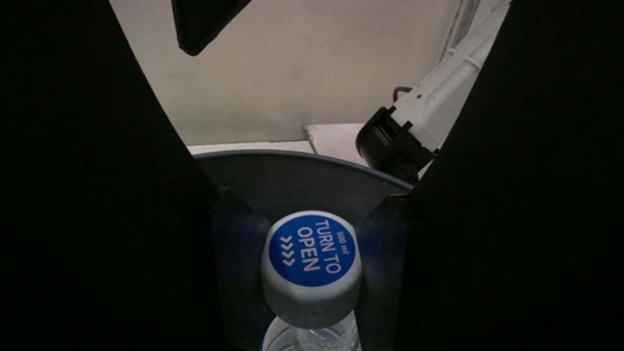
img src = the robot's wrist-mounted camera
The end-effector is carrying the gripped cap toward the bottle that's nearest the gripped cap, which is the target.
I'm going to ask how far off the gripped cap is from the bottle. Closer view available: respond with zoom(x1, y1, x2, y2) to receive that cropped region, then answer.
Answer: zoom(190, 171, 370, 351)
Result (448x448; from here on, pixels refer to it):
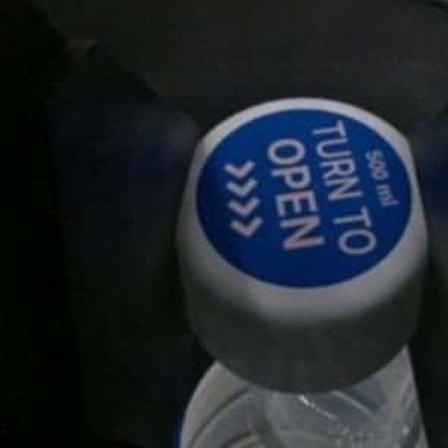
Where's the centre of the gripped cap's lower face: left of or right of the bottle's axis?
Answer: left
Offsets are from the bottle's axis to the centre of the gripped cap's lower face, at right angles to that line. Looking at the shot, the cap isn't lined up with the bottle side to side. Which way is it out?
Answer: Left
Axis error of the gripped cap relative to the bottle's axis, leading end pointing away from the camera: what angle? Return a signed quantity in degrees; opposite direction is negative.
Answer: 2
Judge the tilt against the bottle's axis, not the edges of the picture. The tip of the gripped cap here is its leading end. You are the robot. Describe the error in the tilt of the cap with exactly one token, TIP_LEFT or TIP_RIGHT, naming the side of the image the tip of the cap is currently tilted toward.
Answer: TIP_RIGHT
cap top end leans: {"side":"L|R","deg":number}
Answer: {"side":"L","deg":5}
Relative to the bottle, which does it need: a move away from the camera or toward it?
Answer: away
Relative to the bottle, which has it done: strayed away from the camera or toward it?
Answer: toward
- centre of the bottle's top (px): (350, 343)
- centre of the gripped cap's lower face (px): (304, 267)
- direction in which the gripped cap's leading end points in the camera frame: [0.00, 0.78, 0.63]
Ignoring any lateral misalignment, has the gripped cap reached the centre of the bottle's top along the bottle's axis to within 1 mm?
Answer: no
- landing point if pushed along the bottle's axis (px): (284, 385)
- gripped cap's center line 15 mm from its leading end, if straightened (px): (316, 195)
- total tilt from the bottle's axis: 5°
